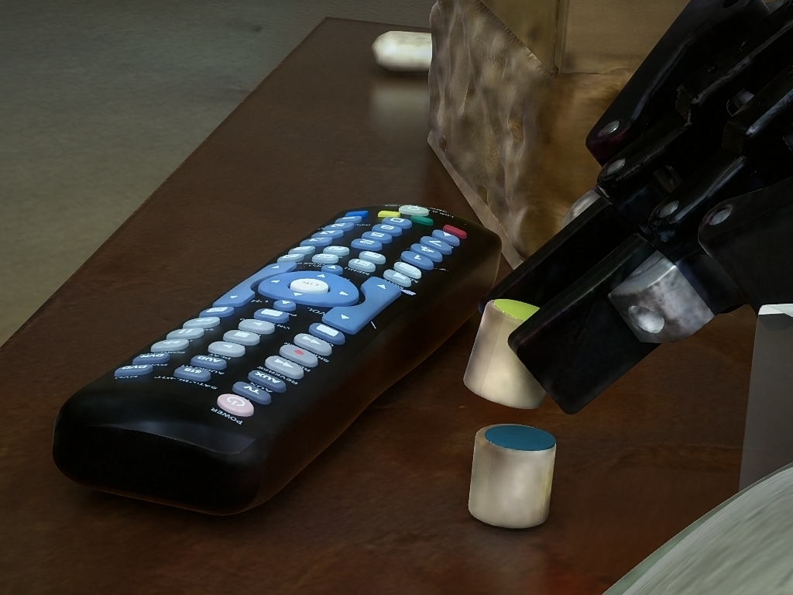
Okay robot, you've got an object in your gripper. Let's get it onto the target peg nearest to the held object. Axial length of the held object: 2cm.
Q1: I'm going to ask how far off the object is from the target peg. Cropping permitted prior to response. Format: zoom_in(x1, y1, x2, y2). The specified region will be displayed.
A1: zoom_in(350, 290, 580, 520)
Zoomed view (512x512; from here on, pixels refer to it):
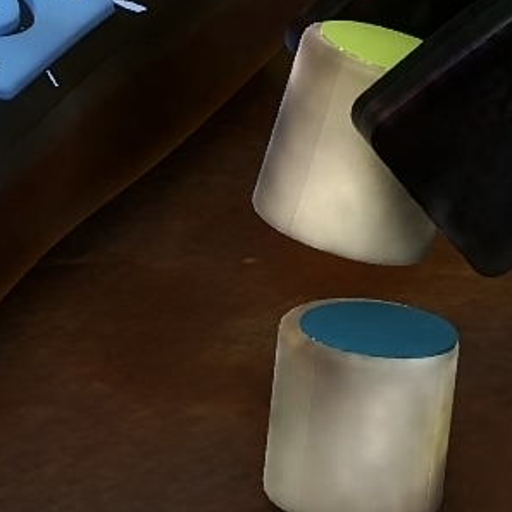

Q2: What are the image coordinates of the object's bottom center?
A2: (339, 232)

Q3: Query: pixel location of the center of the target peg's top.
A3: (369, 325)

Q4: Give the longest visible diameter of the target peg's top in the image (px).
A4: 180 px

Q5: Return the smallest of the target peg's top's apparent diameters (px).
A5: 61 px

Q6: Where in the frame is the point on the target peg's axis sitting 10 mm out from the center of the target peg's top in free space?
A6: (379, 231)

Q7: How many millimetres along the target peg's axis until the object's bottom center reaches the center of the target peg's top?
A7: 11 mm

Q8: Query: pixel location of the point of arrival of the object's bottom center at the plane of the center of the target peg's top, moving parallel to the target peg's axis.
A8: (328, 332)

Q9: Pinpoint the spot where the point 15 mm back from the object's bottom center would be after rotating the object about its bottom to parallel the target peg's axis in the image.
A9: (353, 88)

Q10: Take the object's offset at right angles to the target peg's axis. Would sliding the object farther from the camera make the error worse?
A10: No

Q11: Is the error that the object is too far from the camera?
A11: No

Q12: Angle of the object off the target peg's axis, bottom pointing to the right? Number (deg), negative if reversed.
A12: -11

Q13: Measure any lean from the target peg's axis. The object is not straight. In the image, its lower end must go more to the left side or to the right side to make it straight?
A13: right

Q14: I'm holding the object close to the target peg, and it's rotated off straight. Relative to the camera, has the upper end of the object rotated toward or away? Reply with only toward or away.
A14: away

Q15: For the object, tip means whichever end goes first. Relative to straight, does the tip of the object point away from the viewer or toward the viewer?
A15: toward
